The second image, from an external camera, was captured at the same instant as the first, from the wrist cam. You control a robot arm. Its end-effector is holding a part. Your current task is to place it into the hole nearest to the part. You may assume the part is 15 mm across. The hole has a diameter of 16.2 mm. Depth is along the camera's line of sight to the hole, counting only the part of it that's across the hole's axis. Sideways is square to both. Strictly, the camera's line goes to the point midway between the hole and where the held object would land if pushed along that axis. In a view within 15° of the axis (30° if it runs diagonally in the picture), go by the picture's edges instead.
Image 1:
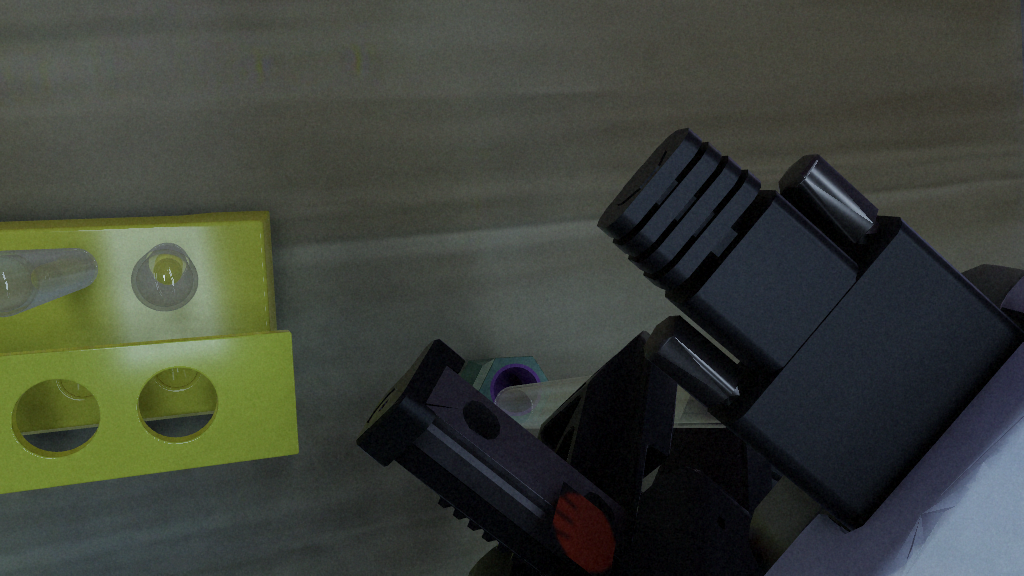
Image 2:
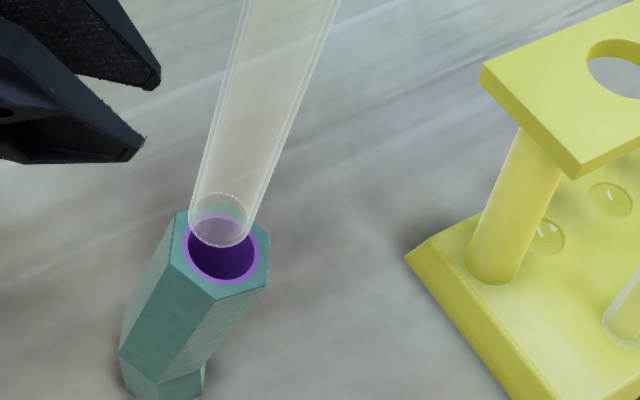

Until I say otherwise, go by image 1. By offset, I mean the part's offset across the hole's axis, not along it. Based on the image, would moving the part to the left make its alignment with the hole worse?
Yes

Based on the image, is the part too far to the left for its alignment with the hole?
Yes

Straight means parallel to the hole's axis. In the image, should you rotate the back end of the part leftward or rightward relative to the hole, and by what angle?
Leftward, 9.8°

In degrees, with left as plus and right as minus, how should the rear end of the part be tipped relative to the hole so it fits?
+9.8°

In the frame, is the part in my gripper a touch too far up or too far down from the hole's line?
down
